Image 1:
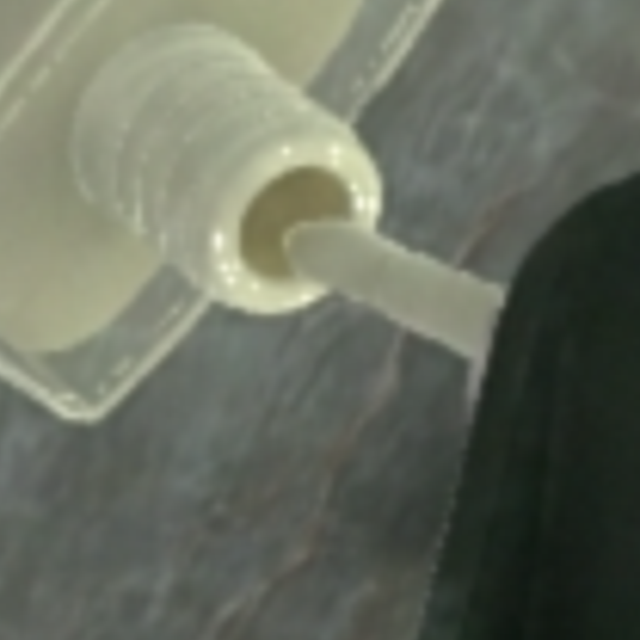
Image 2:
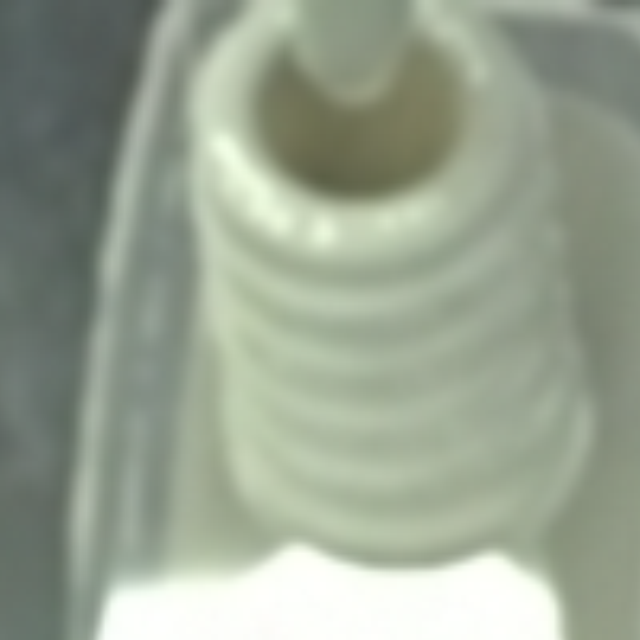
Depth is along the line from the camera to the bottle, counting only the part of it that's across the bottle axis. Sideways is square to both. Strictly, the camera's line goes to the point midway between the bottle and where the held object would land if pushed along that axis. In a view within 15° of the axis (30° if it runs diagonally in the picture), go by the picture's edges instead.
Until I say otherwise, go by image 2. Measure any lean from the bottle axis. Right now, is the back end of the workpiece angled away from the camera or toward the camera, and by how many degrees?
Toward the camera, 8 degrees

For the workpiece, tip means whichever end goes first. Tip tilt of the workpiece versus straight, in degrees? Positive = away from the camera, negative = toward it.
+8°
